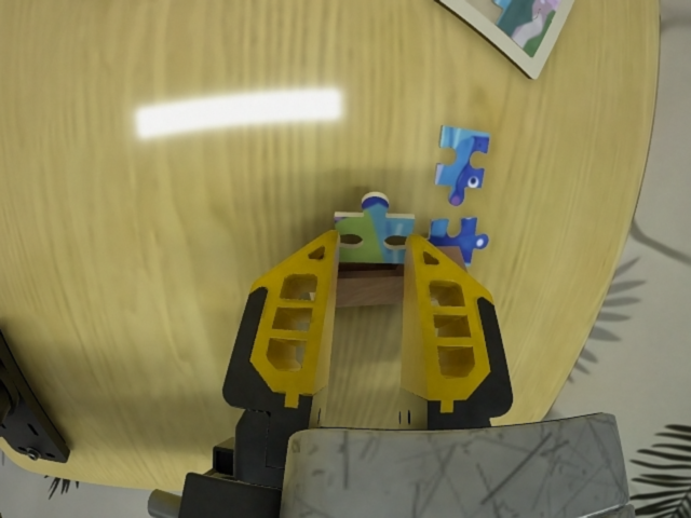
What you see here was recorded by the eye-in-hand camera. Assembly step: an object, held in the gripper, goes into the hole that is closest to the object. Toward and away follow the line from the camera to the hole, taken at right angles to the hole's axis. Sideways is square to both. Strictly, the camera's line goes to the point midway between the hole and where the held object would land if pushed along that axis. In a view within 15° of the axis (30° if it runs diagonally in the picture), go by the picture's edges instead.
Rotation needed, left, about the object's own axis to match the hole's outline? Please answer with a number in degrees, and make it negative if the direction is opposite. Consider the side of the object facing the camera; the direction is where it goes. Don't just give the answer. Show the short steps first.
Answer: Across its leading end, its midline runs from (338, 259) to (405, 261)
Matched to the hole, that would run from (339, 265) to (405, 256)
So it's rolled about 11° left
Answer: -11

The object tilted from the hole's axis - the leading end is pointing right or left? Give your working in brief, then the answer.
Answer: Leading end at (372, 260)
30 mm back along its center line: (374, 213)
If it were straight, that would be at (393, 216)
The difference has a component of 17.9 px left
At about 2.92 px/mm, that's 17.9 / 2.92 = 6.1 mm
Its rear end leans asin(6.1 / 30) = 12° that way, so its leading end points right
Answer: right

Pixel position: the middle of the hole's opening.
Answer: (368, 266)

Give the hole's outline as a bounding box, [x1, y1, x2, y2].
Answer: [334, 262, 401, 271]

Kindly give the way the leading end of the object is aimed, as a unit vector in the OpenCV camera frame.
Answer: [0.04, 0.54, 0.84]

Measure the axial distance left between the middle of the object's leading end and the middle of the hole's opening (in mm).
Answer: 4.8 mm

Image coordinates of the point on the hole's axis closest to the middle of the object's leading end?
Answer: (371, 261)

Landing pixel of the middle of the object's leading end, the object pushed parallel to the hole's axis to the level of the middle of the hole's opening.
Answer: (369, 266)
